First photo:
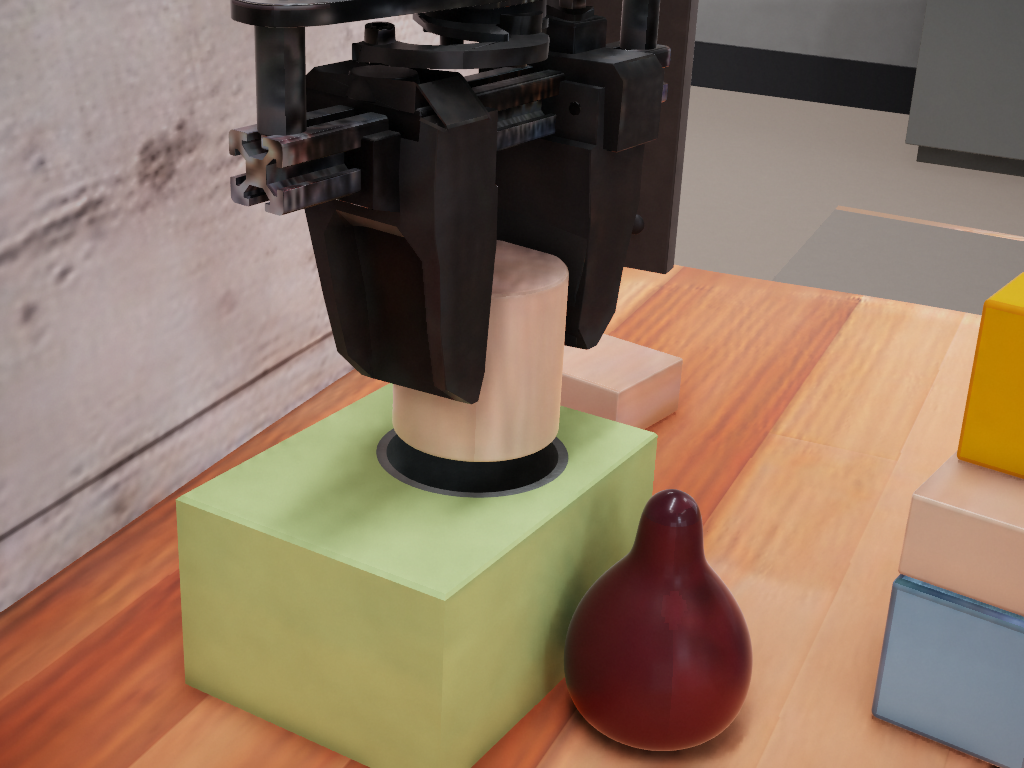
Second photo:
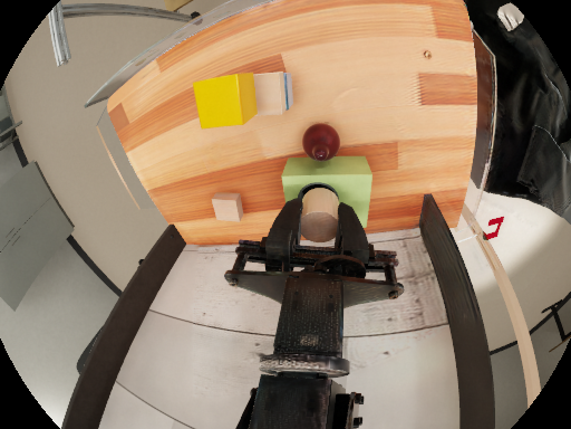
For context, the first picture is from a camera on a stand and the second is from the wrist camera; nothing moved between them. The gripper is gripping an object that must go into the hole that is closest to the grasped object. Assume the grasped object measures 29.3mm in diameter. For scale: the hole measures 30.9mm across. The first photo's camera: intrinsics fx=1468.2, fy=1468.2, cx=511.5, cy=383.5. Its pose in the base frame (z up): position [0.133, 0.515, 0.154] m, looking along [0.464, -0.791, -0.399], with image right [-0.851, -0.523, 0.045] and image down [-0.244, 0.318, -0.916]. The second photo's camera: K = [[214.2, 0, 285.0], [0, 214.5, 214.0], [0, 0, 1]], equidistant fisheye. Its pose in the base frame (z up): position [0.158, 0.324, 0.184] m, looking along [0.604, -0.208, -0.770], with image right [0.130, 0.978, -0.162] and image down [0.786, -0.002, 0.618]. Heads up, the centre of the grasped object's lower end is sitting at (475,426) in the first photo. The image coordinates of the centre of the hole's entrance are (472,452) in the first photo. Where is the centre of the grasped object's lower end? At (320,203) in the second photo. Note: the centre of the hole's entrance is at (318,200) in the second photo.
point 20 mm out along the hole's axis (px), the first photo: (476,349)
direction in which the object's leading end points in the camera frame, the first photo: [-0.05, 0.92, 0.40]
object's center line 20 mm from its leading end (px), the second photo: (319,219)
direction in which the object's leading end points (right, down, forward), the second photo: [0.16, -0.62, 0.77]
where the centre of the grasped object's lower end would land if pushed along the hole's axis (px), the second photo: (320,198)
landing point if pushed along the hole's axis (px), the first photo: (474,459)
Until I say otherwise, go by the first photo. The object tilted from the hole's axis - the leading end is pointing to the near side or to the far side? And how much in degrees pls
0°
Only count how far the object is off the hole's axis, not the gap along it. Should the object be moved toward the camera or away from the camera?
away from the camera
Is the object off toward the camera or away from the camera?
toward the camera
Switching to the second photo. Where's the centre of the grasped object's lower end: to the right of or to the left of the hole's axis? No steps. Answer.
right
